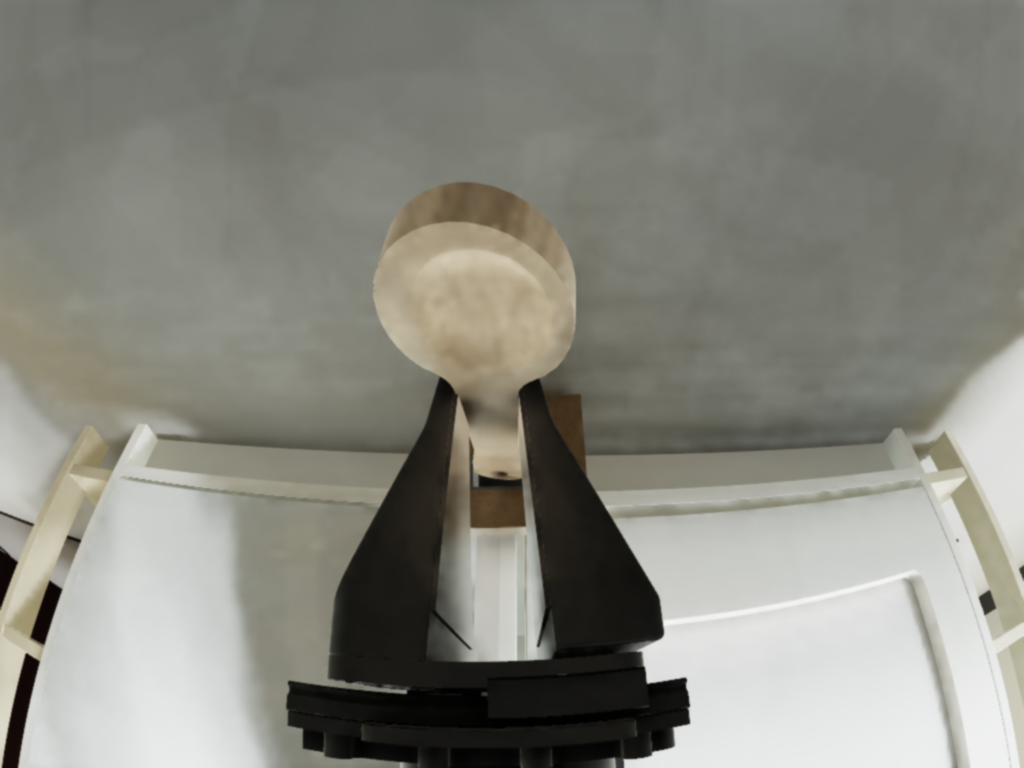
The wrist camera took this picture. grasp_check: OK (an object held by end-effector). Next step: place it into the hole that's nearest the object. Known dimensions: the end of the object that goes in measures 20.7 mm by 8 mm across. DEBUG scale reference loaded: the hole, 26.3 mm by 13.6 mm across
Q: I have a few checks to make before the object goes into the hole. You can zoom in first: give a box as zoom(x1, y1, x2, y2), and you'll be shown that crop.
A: zoom(430, 390, 550, 510)
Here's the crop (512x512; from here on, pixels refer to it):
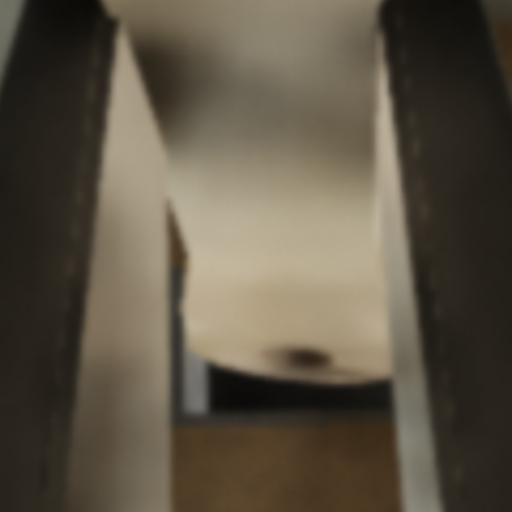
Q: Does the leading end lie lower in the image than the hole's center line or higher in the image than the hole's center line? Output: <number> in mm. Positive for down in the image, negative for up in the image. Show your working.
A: Leading end at (306, 342), hole at (313, 344)
Gap along the axis ≈ 4.7 mm
Pushed straight in, it lands at (307, 352)
Its miss has a component of 7.8 px down in the image
Scale that way ≈ 9.61 px/mm
Offset = 7.8 / 9.61 = 0.8 mm
Answer: +0.8
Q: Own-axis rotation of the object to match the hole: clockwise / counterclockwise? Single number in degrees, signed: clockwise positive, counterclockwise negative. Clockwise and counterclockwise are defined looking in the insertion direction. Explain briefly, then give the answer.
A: Across its leading end, its midline runs from (252, 337) to (360, 346)
Matched to the hole, that would run from (252, 343) to (361, 340)
So it's rolled about 6° clockwise
Answer: -6
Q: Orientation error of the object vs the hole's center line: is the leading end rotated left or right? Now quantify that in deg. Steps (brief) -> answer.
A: Leading end at (306, 342)
50 mm back along its center line: (279, 187)
If it were straight, that would be at (287, 191)
The difference has a component of 7.7 px left
At about 13.3 px/mm, that's 7.7 / 13.3 = 0.6 mm
Its rear end leans asin(0.6 / 50) = 1° that way, so its leading end points right
Answer: 1° right
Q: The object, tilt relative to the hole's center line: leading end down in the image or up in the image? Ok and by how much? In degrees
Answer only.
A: 0°
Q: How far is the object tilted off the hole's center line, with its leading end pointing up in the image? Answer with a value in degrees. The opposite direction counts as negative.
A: 0
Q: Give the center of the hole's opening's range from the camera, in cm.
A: 20.4 cm
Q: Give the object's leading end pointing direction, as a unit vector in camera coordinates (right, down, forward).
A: [0.02, 0.41, 0.91]
